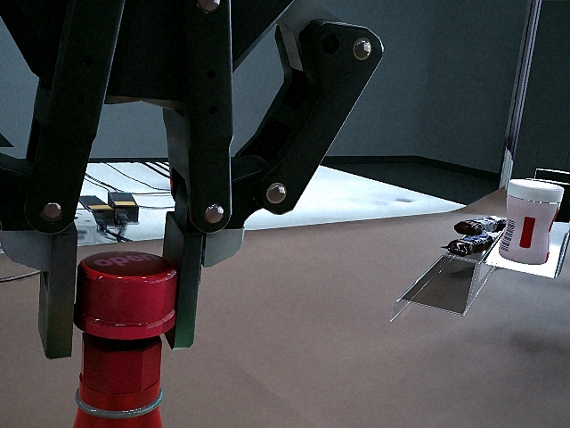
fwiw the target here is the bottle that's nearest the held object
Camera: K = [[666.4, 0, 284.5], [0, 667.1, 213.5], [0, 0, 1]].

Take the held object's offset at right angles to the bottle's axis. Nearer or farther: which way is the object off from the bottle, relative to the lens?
Nearer
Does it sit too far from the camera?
No.
